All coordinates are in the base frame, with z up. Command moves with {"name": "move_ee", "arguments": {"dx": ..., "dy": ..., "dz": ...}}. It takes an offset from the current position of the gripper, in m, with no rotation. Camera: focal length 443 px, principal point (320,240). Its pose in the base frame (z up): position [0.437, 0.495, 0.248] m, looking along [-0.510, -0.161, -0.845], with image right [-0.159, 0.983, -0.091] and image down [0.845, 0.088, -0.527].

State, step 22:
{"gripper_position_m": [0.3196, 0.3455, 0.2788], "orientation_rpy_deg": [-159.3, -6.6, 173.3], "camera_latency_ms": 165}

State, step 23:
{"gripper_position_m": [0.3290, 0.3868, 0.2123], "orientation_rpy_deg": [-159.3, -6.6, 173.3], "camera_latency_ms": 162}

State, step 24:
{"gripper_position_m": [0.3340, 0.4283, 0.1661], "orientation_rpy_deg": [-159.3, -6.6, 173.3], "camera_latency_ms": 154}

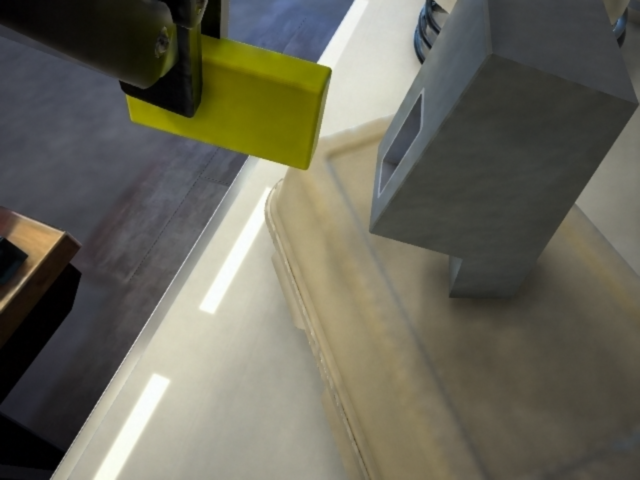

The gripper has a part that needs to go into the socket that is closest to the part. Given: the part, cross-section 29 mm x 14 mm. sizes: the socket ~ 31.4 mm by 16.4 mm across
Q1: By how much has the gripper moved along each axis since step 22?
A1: [0.0144, 0.0828, -0.1127]
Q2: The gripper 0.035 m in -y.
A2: {"name": "move_ee", "arguments": {"dx": 0.0000, "dy": -0.0350, "dz": 0.0000}}
